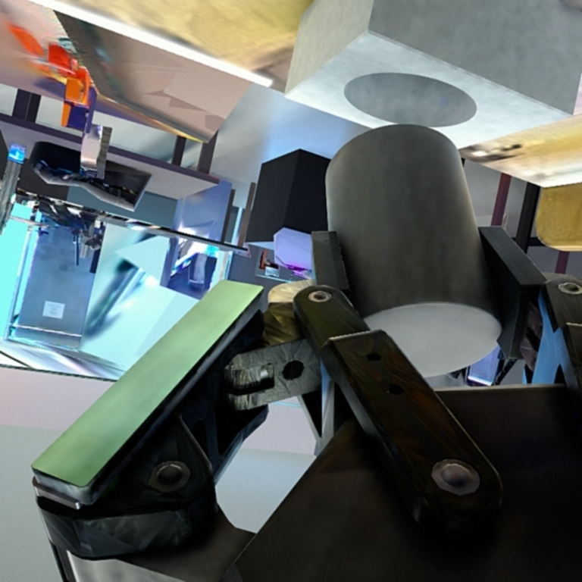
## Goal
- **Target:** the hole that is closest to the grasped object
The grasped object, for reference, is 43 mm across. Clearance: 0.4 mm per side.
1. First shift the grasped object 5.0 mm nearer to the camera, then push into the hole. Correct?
Not yet. That move goes the wrong way. Swing the grasped object's rear end 15° to the left and 31° further from the camera, pivoting on its leading end. Shift the grasped object 5.0 mm further from the camera. Then slide it straight in.
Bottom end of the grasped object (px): (392, 175)
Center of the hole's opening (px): (408, 102)
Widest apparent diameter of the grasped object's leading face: 137 px
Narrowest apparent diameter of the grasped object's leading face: 94 px
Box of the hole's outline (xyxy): [344, 72, 476, 127]
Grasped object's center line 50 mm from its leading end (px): (412, 308)
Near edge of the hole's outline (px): (414, 74)
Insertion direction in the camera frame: [0.21, -0.98, 0.02]
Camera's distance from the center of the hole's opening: 20.2 cm
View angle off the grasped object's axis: 47°
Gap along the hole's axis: 26.2 mm
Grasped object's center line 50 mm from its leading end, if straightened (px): (359, 327)
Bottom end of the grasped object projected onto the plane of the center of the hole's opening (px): (409, 96)
